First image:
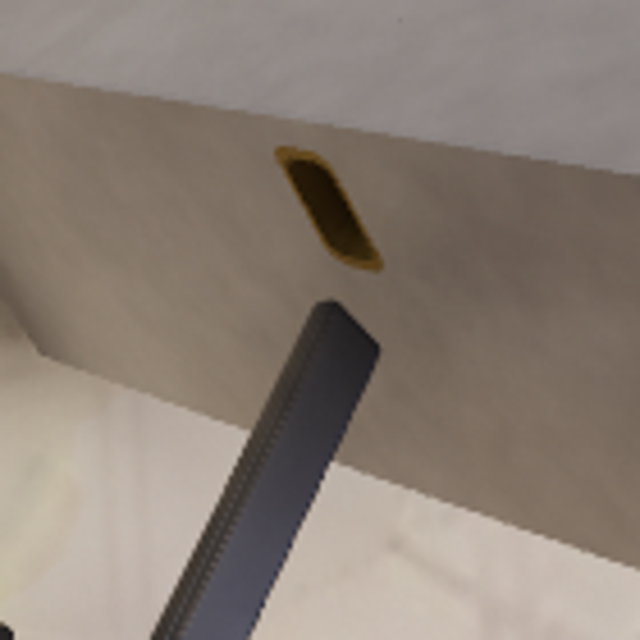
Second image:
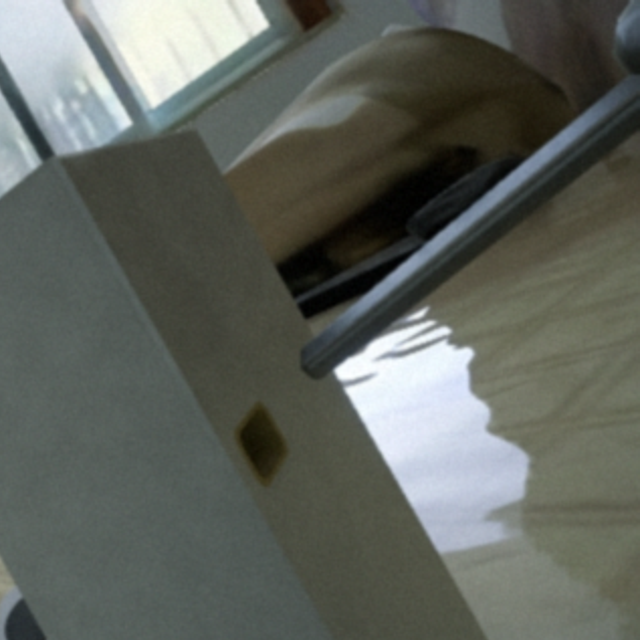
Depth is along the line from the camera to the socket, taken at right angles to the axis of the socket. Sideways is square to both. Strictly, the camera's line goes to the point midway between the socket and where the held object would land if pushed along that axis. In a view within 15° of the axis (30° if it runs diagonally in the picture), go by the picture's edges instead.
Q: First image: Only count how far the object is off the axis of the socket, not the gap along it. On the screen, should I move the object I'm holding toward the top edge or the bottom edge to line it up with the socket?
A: top
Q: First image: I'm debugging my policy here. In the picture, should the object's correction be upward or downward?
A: Upward
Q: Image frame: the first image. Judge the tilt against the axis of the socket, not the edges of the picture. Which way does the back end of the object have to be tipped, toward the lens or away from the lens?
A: Away from the lens
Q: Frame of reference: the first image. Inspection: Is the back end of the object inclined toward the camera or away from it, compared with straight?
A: The back end is inclined 12° toward the camera.
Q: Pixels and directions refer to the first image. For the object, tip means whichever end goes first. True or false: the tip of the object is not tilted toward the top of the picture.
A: False
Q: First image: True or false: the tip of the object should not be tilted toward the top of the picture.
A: True
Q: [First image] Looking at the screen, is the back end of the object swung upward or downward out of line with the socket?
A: downward
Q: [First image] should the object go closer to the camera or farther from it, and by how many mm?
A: farther from the camera, 1 mm
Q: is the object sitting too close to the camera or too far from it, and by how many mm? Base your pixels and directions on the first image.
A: too close to the camera, 1 mm
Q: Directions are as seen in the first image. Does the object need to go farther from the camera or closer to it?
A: Farther from the camera, by 1 mm.
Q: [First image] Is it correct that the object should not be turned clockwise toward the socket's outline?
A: No
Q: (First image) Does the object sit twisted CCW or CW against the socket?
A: It sits twisted 9° CCW.
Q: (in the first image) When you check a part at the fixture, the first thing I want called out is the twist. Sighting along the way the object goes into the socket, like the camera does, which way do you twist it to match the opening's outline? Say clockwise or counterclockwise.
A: clockwise
